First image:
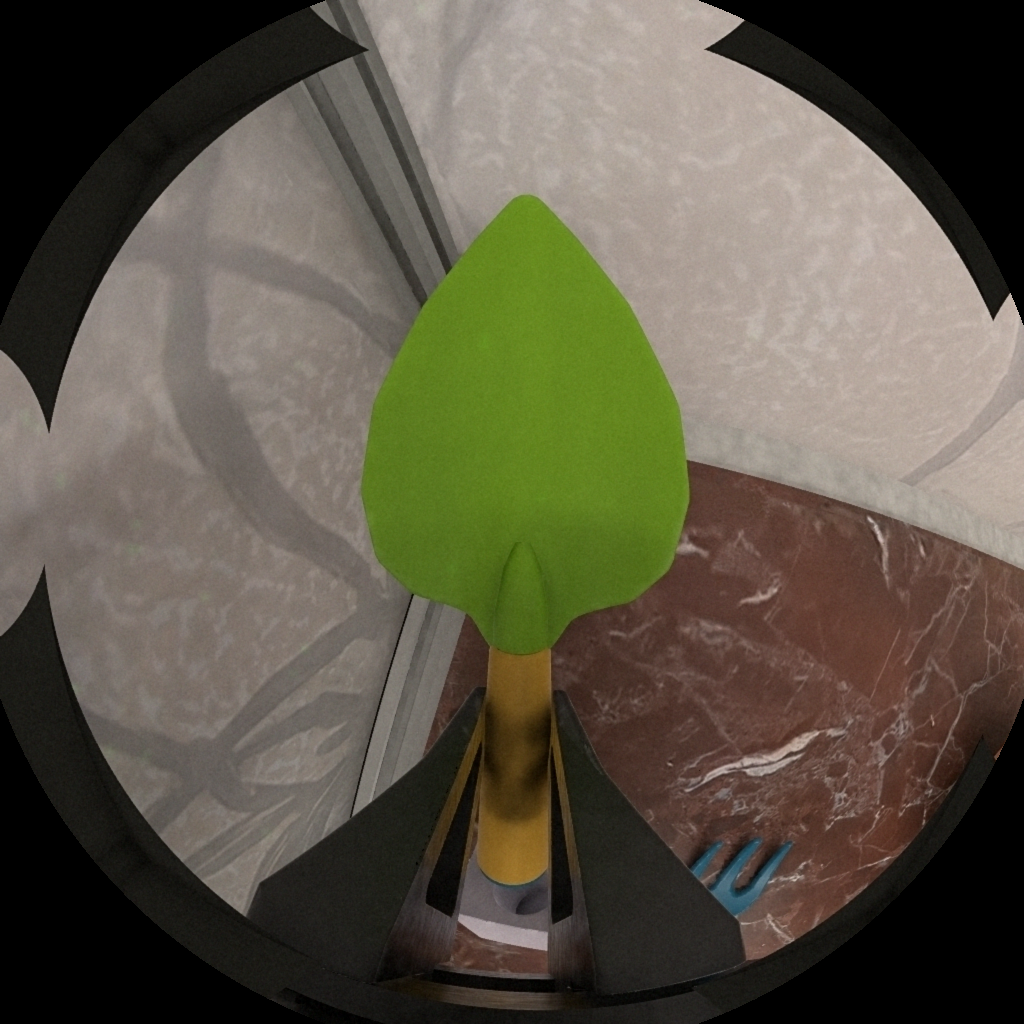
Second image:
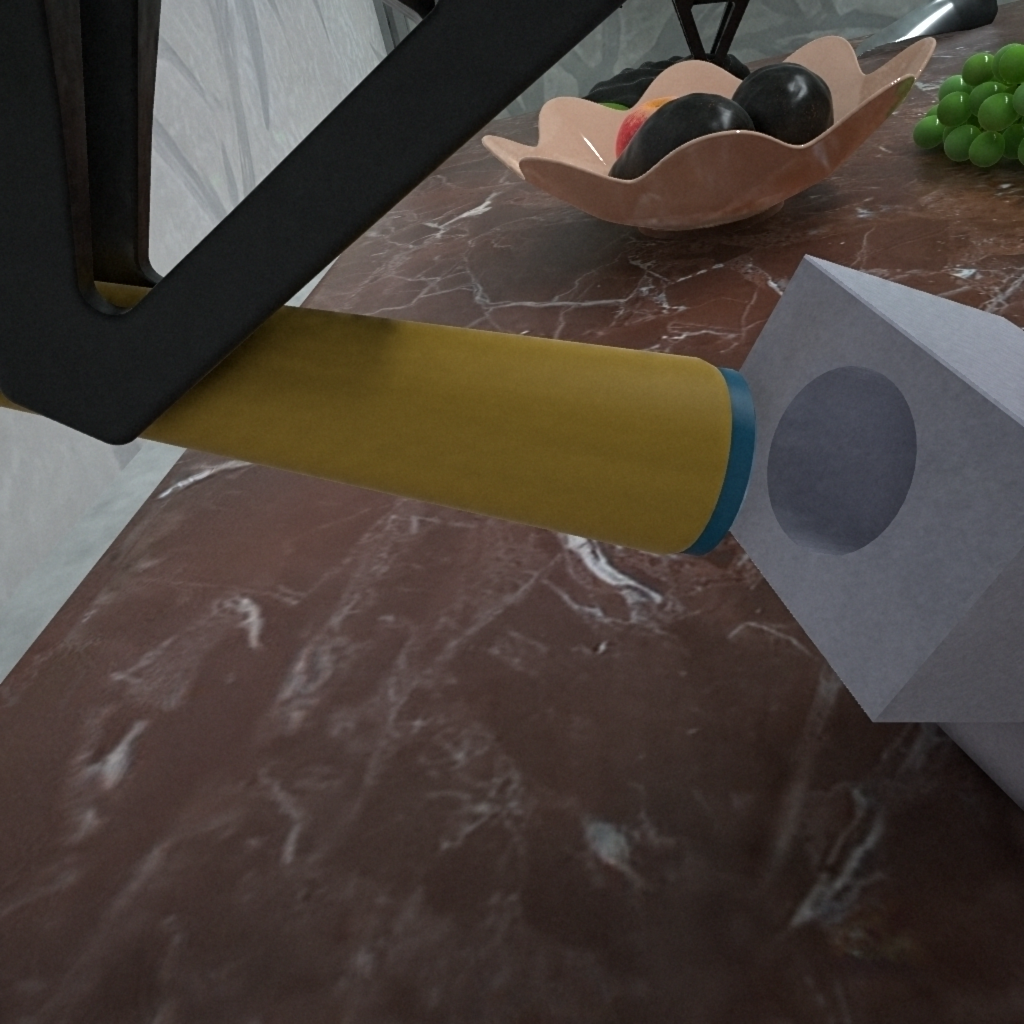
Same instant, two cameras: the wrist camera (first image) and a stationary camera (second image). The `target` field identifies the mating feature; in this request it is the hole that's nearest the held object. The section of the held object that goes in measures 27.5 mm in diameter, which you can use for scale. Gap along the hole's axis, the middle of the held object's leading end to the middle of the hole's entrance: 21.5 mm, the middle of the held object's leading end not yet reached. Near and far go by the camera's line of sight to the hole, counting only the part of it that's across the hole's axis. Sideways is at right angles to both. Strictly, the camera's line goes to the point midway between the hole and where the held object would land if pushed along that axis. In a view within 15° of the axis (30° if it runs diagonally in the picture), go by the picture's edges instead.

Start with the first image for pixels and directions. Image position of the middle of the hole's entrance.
(526, 887)

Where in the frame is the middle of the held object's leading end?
(513, 862)

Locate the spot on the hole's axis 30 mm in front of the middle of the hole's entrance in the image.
(507, 860)

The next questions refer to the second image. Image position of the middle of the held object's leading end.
(715, 463)

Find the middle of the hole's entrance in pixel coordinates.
(834, 461)

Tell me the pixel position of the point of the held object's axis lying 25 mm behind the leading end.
(544, 433)

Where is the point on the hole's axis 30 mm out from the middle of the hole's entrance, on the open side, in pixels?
(673, 431)

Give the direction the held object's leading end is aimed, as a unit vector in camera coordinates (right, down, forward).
[0.97, 0.15, 0.20]

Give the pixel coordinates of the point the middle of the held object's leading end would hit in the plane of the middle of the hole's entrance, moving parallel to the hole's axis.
(827, 482)

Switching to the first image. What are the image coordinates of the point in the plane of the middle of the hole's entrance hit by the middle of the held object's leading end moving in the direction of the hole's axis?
(525, 880)

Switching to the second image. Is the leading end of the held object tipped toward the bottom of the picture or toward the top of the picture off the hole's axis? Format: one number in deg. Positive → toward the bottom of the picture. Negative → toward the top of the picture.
0

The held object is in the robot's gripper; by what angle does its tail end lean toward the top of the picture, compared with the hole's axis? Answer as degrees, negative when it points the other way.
0

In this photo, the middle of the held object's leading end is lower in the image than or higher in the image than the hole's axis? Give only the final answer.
Lower

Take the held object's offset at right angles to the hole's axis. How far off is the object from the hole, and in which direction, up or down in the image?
3.4 mm down

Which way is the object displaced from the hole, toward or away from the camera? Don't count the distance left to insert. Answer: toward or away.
away

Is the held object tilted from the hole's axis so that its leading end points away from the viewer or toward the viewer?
Toward
